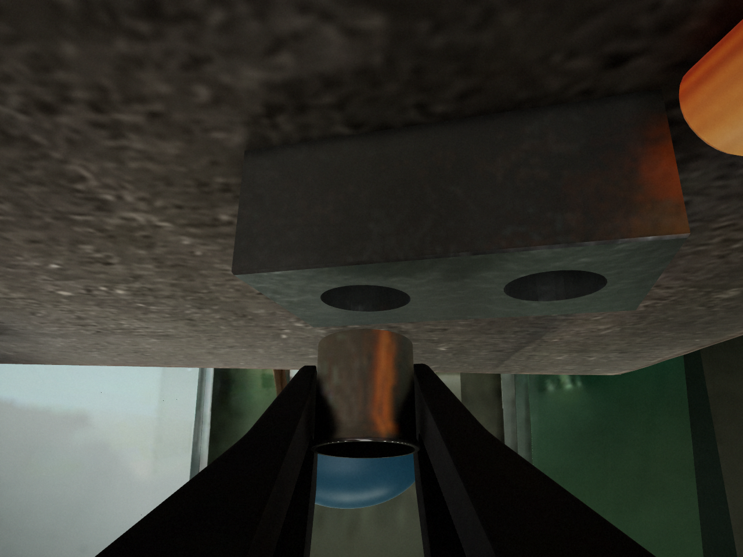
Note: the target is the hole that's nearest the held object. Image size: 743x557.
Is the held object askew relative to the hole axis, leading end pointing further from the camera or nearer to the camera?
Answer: further
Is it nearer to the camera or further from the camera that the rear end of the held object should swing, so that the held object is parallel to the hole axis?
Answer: further
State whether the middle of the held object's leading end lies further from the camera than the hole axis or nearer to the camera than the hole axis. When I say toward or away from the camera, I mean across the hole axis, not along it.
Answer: nearer
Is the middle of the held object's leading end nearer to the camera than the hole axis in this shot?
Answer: yes
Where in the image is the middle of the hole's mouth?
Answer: (365, 299)
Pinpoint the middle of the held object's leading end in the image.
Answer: (365, 345)
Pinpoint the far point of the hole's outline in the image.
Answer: (365, 311)
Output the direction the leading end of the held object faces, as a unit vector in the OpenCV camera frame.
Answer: [0.00, -0.89, 0.45]
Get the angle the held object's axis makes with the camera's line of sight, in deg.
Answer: 70
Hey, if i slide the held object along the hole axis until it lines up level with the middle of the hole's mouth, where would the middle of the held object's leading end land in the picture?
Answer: (366, 281)
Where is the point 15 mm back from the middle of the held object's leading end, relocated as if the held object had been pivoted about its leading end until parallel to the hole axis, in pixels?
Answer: (364, 422)
